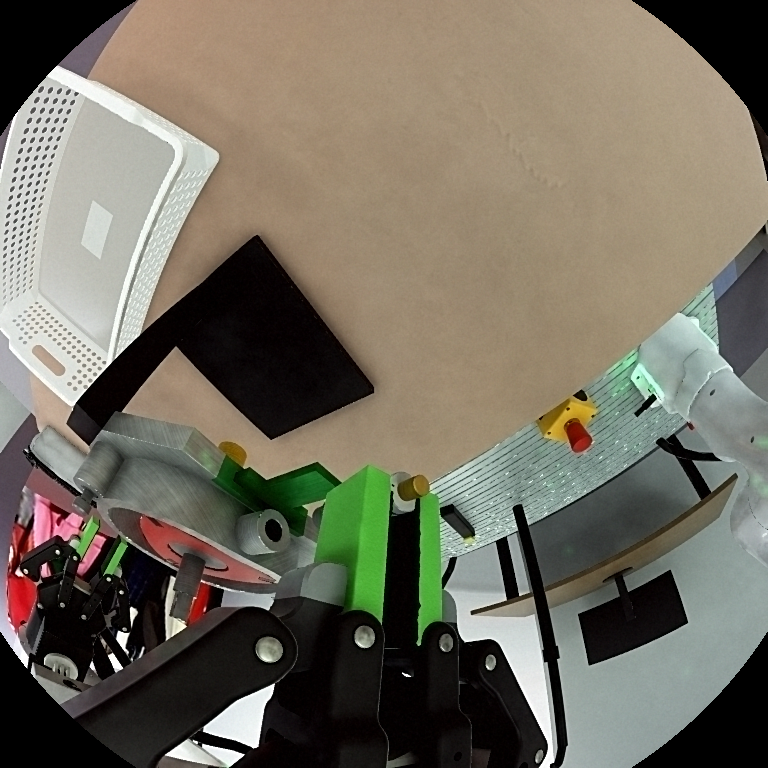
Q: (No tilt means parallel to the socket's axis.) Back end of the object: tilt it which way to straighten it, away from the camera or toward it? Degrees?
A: Away from the camera, 25°

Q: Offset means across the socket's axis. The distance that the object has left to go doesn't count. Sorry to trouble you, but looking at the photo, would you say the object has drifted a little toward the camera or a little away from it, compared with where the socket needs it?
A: away

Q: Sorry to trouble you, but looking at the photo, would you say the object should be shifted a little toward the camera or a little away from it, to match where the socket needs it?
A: toward
